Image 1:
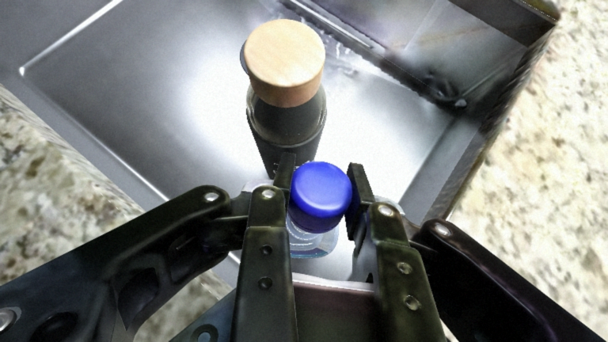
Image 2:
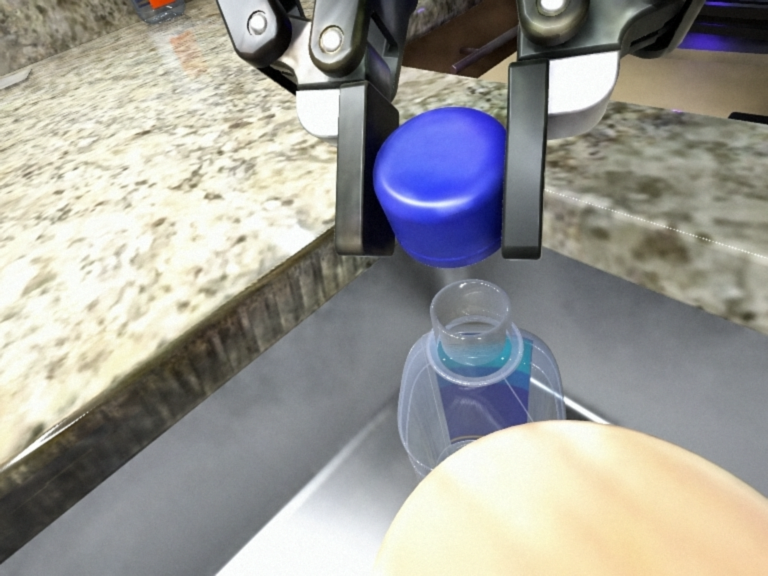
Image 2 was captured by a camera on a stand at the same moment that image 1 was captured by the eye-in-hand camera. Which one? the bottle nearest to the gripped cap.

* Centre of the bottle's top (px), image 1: (307, 216)
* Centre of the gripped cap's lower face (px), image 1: (314, 205)
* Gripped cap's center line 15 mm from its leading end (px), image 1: (319, 192)
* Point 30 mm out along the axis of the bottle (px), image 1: (311, 211)
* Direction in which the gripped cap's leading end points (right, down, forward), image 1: [-0.11, 0.55, 0.83]
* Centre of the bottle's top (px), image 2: (470, 307)
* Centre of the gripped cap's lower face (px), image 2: (454, 213)
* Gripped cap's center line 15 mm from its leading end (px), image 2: (443, 175)
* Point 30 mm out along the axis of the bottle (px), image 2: (462, 233)
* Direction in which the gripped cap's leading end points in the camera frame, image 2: [0.29, 0.43, 0.85]
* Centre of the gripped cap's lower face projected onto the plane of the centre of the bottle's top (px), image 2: (465, 313)
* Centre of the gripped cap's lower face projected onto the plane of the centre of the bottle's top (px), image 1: (309, 212)
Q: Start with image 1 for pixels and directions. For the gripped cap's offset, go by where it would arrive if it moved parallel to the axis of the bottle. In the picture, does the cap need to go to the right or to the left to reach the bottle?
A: It needs to go to the left.
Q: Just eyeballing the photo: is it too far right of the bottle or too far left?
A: It's too far right.
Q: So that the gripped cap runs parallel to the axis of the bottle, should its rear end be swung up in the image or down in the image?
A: Down
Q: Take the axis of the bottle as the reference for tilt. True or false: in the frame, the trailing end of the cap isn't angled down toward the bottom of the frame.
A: True
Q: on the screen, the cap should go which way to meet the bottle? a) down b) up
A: a
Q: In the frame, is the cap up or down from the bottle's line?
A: It's up from the line in the frame.
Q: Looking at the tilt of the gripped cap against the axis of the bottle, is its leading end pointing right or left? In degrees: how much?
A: 4 deg left
